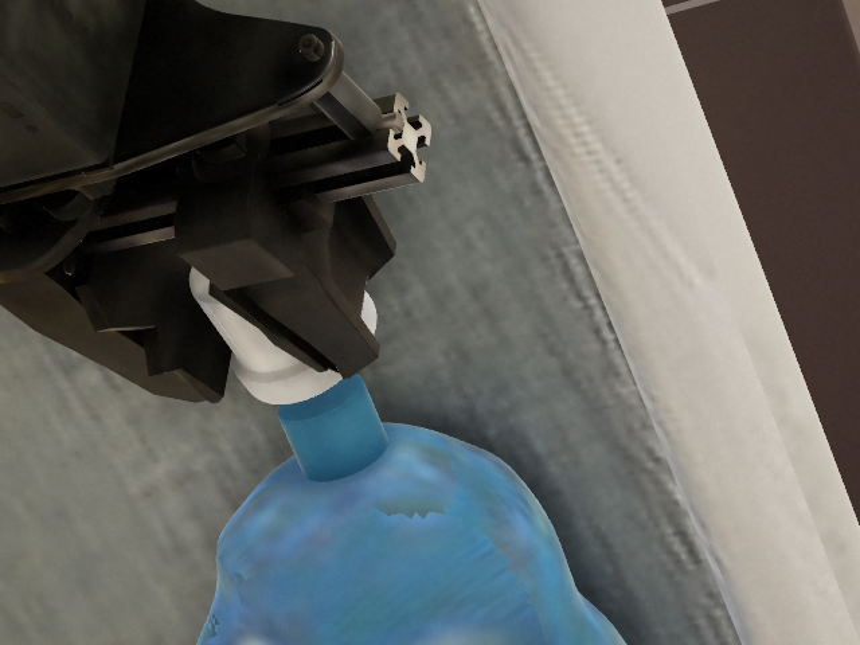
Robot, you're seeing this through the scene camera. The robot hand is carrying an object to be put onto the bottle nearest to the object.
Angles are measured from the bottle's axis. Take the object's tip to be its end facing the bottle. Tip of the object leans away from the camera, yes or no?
Yes
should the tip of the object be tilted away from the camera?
no
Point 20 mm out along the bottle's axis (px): [275, 293]
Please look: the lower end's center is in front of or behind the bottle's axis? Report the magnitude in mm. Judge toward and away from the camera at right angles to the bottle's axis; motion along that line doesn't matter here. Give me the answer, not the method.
Behind, 1.7 mm
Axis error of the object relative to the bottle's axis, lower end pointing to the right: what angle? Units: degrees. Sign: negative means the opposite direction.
12
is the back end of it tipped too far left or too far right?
left
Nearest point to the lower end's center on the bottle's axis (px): [301, 354]
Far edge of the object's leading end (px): [290, 306]
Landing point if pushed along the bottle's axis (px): [328, 386]
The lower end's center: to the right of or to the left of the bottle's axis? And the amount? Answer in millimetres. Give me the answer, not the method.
Right, 2.0 mm
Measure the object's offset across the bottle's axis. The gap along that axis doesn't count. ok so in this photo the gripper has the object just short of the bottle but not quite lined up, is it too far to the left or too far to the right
too far to the right
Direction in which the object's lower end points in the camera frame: [0.47, 0.64, 0.61]
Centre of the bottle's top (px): [319, 395]
